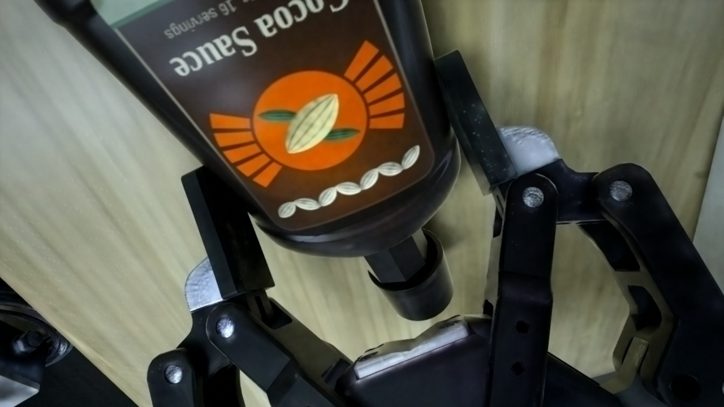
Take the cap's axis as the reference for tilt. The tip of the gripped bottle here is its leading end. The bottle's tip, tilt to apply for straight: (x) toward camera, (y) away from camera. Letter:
x
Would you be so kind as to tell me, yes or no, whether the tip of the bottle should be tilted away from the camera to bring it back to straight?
No
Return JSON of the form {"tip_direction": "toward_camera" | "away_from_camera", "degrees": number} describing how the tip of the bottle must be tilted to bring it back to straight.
{"tip_direction": "toward_camera", "degrees": 2}
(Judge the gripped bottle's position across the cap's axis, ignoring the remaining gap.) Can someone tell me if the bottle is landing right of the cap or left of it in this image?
It's landing left of it.
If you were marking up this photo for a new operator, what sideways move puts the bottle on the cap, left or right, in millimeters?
Right, 2.1 mm
